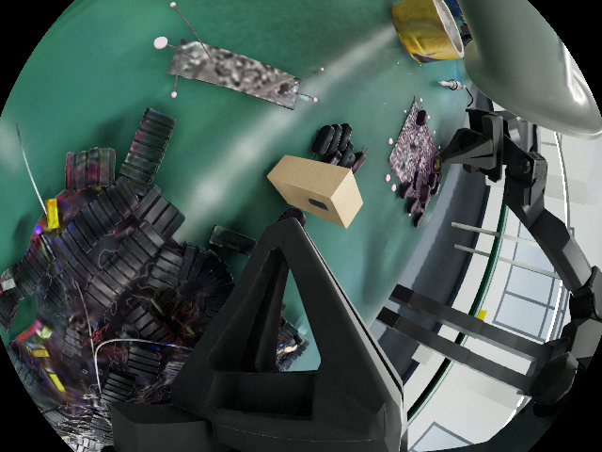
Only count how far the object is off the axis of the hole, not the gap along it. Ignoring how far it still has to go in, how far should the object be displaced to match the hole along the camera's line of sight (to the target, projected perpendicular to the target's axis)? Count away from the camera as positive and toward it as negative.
+3 mm

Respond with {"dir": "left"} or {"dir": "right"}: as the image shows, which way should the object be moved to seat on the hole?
{"dir": "right"}

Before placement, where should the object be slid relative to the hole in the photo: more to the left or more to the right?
It should be slid more to the right.
